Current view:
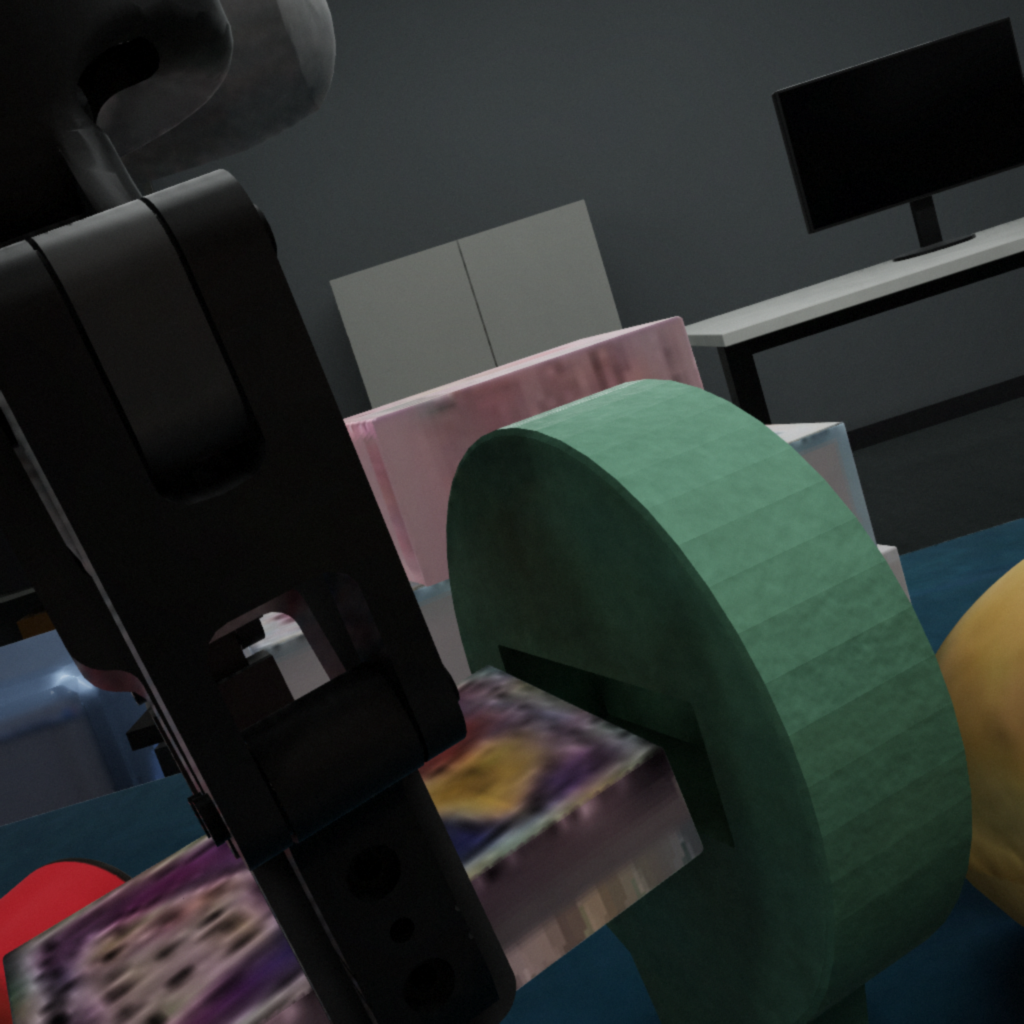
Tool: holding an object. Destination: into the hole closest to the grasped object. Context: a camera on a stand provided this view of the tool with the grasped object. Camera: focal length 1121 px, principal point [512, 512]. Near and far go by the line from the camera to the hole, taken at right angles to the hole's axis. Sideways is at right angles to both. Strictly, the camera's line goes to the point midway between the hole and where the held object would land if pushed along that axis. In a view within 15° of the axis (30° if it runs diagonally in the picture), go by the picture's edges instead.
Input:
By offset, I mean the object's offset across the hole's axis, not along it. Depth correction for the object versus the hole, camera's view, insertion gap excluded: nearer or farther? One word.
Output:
farther

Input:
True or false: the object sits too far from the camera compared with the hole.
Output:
False

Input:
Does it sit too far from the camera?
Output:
No.

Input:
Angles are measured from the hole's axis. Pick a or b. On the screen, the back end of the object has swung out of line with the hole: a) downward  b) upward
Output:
a

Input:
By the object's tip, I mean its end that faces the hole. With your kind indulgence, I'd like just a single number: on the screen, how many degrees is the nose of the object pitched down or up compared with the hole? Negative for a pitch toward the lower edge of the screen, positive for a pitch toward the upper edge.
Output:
+5.7°

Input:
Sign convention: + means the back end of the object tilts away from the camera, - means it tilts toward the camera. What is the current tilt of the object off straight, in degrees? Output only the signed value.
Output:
+3.0

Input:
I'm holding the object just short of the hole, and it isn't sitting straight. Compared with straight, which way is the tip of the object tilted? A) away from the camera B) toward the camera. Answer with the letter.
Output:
B

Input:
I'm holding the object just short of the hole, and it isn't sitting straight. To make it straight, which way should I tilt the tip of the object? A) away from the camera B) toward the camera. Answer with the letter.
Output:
A

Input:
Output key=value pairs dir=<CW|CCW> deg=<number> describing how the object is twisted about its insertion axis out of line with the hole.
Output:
dir=CW deg=2.6

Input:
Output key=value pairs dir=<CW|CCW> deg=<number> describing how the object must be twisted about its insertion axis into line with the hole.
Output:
dir=CCW deg=2.6

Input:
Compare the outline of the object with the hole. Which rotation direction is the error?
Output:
Clockwise
